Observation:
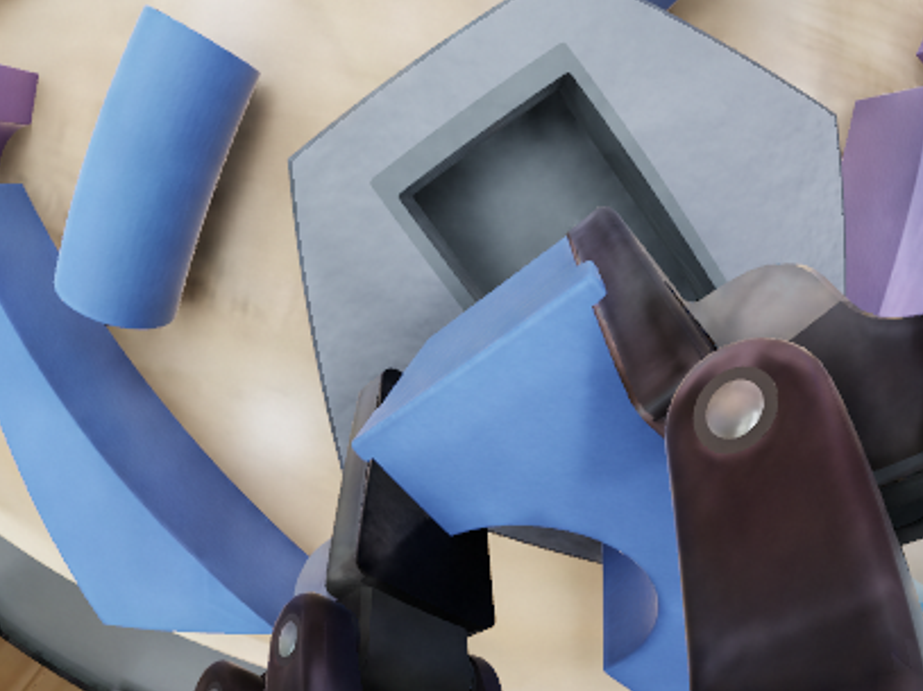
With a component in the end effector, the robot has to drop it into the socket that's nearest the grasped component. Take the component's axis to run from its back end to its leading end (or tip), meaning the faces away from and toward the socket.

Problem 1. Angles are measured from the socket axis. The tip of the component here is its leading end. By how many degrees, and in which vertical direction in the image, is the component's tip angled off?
6° up
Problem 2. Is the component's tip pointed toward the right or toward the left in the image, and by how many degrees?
Toward the right, 10°
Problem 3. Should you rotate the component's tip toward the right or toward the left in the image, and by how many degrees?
Toward the left, 10°
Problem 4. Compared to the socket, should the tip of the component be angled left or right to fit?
Left.
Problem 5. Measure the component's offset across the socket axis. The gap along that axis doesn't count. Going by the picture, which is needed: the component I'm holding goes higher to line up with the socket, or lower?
higher
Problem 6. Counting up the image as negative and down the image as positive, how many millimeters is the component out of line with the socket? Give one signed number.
+25.6 mm
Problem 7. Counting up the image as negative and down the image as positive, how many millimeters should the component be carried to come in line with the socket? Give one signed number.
-25.6 mm
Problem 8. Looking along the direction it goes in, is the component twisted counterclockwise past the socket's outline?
Yes.
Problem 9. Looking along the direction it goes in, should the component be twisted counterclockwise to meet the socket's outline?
No.
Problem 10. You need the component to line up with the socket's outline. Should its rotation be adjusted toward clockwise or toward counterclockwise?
It should be adjusted toward clockwise.
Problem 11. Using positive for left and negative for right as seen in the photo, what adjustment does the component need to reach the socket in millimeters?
+4.0 mm
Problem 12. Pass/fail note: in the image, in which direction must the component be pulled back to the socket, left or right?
Left
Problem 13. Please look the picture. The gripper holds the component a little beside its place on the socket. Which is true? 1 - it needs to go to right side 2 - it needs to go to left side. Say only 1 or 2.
2
